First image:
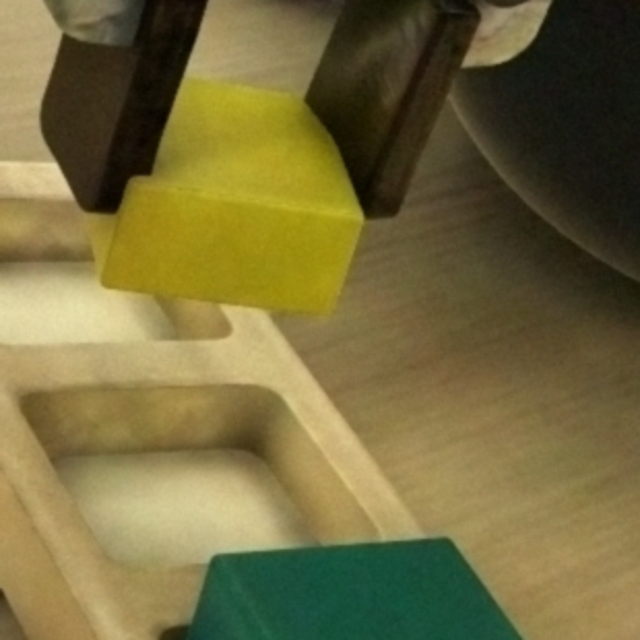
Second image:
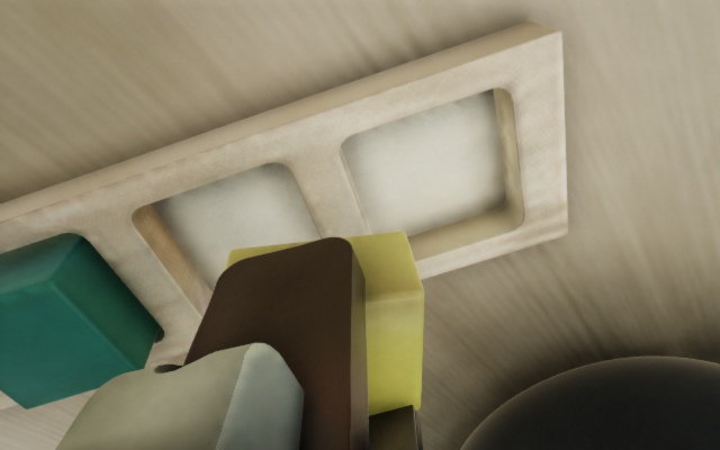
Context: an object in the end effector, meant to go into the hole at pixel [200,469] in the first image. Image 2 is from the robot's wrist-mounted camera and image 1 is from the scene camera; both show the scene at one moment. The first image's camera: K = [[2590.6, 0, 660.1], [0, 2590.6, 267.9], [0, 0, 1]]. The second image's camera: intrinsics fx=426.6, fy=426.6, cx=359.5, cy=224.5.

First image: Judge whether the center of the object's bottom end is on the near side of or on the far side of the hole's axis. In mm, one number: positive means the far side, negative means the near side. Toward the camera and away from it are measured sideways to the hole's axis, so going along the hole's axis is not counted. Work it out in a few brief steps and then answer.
The first image: leading end at [199, 241], hole at [200, 469]
The second image: leading end at [327, 300], hole at [242, 252]
Let g be the gap along the axis, d the offset away from the first image's camera, and s the offset to the right in the first image
s ≈ -8.5 mm
In the first image it looks 29.8 mm out along the axis: 0.84 g + 0.55 d + 0.01 s = 29.8
In the second image it looks 18.1 mm across the axis (right is positive): 1.0 d + 0.06 s = 18.1
Solving: g = 23.4 mm, d = 18.6 mm
=> 18.6

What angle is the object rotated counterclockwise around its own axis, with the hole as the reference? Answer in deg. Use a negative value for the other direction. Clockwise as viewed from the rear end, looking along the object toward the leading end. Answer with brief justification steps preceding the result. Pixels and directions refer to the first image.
Across its leading end, its midline runs from [84, 225] to [310, 257]
Matched to the hole, that would run from [90, 240] to [302, 243]
So it's rolled about 13° clockwise
=> -13

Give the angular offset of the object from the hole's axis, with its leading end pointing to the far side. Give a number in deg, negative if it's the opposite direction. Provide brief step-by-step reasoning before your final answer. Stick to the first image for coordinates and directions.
If it were straight, the object would be seen about 62° from end-on
It's seen about 61° from end-on
Its rear end leans 62 - 61 = 1° to the near side, so its leading end points to the far side
=> 1
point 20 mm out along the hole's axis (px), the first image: [235, 346]
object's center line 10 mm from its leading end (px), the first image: [218, 179]
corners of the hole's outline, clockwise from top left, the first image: [10, 392], [275, 382], [391, 548], [113, 570]
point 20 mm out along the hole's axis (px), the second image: [231, 309]
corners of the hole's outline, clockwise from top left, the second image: [122, 212], [284, 157], [342, 285], [208, 326]
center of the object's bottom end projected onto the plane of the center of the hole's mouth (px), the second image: [322, 234]
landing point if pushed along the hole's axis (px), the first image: [159, 383]

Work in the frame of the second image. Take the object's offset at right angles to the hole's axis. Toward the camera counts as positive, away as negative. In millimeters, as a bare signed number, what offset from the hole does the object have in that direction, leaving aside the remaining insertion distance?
6.8

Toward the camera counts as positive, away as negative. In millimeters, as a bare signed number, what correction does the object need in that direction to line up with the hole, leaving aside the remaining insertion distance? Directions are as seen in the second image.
-6.8

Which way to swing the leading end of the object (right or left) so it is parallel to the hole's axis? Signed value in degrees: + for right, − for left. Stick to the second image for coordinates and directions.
-1
